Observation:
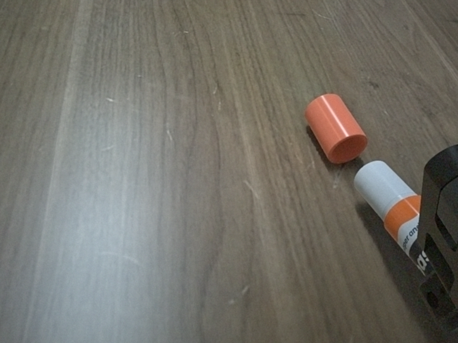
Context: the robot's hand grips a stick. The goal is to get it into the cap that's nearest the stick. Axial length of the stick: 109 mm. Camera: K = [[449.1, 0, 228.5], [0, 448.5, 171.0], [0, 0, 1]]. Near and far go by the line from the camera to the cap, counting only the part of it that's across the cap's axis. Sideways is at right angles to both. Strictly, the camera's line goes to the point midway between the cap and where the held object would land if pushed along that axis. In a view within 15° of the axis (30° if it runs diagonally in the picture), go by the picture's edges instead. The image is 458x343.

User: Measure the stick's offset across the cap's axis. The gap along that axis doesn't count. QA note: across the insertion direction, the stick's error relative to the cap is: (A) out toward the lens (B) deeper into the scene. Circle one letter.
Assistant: A
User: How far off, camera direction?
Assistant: 2.8 mm too close to the camera.
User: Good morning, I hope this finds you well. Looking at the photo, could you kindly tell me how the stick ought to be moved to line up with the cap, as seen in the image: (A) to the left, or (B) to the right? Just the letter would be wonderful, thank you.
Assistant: A
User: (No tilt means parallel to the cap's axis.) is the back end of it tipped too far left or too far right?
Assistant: right
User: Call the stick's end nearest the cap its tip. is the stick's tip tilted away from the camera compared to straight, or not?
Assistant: yes
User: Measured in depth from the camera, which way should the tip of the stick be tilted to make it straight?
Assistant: Toward the camera
